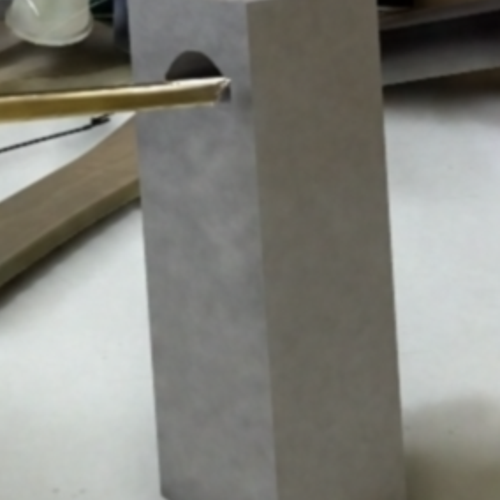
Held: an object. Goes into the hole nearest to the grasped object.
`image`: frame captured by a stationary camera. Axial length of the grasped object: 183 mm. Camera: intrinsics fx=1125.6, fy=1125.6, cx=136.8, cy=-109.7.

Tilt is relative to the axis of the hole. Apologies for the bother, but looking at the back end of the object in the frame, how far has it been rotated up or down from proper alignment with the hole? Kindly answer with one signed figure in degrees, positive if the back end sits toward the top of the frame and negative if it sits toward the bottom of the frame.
+3°
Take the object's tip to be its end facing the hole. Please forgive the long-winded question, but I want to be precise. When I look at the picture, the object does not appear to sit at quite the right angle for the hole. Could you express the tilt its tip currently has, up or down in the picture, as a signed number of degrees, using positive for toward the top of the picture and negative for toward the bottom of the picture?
-3°
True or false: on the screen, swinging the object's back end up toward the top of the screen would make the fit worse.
True
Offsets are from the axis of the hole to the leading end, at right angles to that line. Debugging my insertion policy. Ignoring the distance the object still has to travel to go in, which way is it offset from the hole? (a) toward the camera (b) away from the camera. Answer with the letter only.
a
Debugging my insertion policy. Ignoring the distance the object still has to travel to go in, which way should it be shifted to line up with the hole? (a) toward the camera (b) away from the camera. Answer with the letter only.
b
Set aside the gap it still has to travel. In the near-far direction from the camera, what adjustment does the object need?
Move it farther from the camera.
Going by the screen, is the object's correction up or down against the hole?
The correction is up on the screen.
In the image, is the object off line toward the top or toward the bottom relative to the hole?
Toward the bottom
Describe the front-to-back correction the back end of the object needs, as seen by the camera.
Leaning away from the camera
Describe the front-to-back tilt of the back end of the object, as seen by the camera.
Leaning toward the camera
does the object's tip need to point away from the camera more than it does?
no
